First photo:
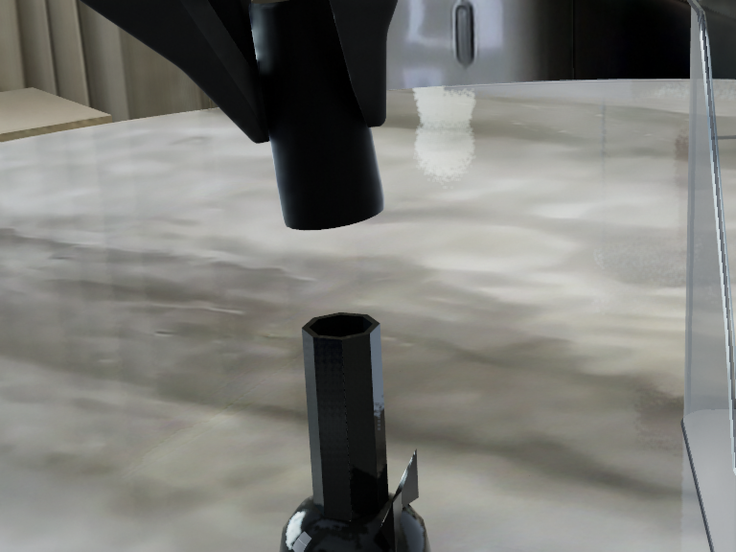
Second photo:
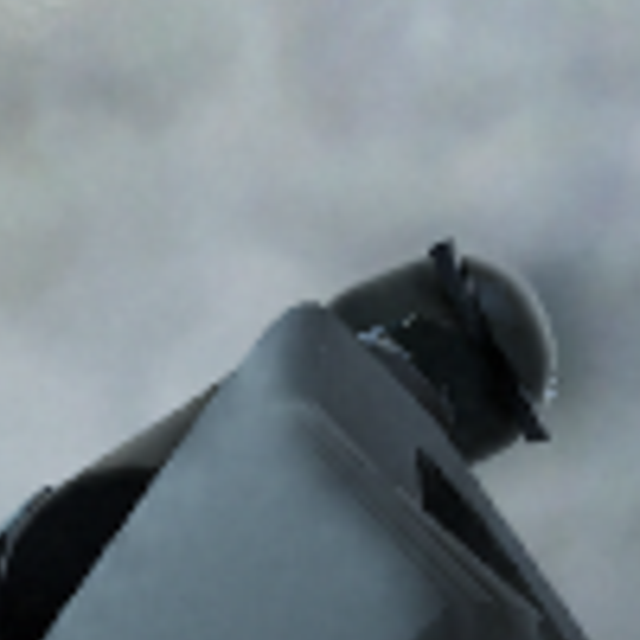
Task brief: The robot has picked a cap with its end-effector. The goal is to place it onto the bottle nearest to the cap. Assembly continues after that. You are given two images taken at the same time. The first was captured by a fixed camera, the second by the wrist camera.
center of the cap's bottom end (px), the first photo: [334, 214]
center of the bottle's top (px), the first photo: [340, 325]
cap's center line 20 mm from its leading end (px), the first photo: [317, 116]
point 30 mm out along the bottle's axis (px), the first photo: [332, 183]
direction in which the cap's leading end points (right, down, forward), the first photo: [0.16, 0.94, 0.31]
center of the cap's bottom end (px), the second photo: [334, 458]
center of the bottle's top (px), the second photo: [372, 424]
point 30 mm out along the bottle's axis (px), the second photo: [322, 474]
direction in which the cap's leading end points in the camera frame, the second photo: [0.24, -0.21, 0.95]
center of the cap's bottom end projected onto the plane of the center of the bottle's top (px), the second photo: [371, 422]
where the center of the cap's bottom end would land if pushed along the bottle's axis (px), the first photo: [341, 324]
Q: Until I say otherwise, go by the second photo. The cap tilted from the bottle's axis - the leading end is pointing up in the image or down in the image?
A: up
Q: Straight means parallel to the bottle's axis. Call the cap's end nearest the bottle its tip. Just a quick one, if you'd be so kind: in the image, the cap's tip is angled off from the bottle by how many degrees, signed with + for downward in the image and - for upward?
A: -4°
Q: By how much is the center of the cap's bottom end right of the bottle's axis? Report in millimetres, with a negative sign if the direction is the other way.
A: 0
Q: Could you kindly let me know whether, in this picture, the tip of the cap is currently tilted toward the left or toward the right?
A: The tip is tilted toward the right.
